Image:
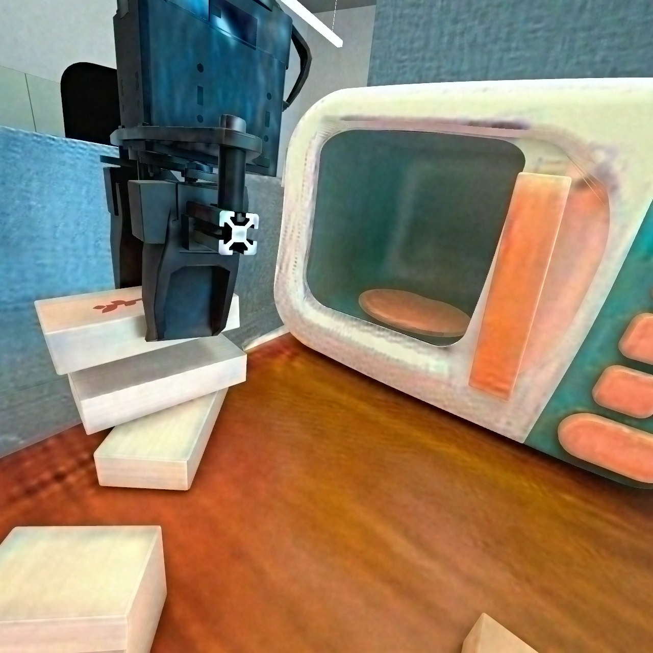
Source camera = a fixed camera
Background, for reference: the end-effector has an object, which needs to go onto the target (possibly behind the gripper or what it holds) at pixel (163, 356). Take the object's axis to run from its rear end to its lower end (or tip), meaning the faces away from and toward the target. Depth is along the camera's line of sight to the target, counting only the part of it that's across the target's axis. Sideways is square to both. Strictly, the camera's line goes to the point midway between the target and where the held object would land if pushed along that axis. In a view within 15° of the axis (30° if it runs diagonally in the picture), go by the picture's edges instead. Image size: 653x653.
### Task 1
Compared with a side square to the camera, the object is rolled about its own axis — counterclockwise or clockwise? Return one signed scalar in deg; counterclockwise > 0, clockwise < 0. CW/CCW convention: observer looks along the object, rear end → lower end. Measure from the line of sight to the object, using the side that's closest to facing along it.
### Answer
13
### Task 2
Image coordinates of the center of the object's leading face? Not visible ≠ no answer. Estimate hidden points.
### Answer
(151, 332)
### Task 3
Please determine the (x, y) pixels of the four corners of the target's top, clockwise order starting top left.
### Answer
(63, 358), (217, 329), (248, 355), (78, 401)
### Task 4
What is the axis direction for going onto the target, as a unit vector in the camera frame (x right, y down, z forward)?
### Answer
[-0.15, 0.90, 0.40]
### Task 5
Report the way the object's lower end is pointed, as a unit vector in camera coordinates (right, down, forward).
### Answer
[-0.09, 0.90, 0.43]
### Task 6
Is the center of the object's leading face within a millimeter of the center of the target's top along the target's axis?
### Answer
No
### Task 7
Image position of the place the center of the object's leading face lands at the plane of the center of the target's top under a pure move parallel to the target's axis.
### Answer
(153, 358)
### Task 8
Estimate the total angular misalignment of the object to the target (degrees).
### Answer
4
